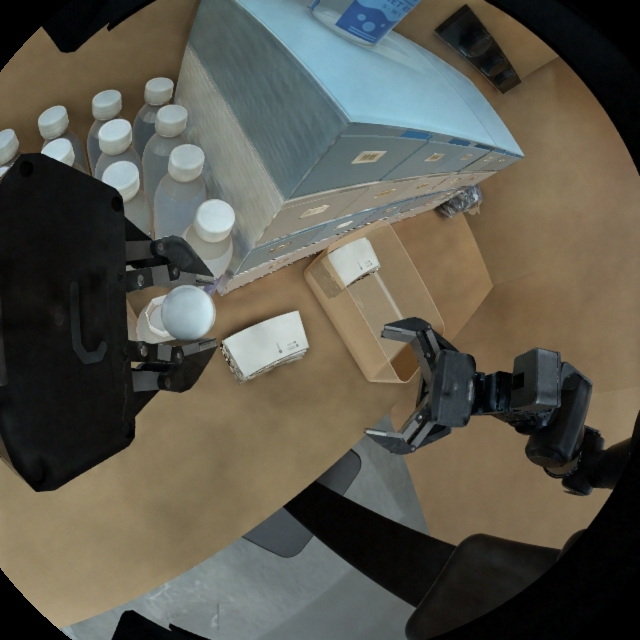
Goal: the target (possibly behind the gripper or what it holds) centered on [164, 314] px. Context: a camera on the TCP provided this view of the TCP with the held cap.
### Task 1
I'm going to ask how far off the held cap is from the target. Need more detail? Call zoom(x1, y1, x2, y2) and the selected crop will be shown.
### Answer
zoom(140, 240, 290, 390)
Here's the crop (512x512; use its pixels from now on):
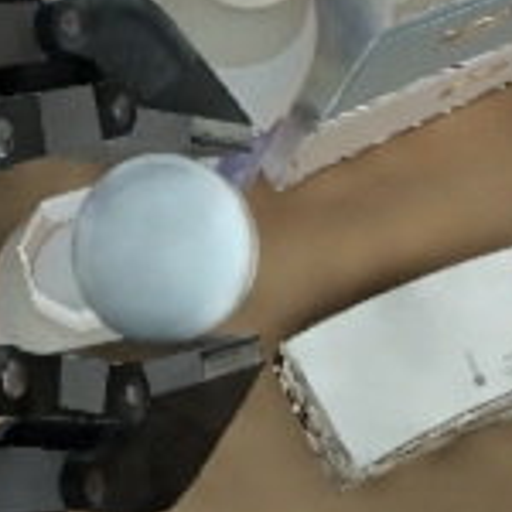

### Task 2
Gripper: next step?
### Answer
Swing the held cap's top 9° right and 14° up in the image, pivoting on its leading end. Shift the held cap 17.5 mm left. Then slide it straight on.

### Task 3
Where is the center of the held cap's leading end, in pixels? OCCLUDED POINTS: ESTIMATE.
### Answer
(172,248)

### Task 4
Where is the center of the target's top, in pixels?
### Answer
(82,253)

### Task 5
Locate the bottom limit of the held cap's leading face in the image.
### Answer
(166,338)

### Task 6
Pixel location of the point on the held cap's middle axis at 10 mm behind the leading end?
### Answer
(164,249)

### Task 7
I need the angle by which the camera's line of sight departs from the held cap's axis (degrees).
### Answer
7

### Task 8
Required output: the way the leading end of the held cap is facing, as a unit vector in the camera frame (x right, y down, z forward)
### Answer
[-0.33, -0.03, 0.94]

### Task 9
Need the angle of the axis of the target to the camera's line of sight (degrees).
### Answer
13

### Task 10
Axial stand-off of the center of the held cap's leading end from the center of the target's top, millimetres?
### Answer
Unclear when looking along the axis: about 9 to 29 mm. A look from the side would help.

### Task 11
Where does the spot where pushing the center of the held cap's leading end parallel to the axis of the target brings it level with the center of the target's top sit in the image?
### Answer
(166,268)
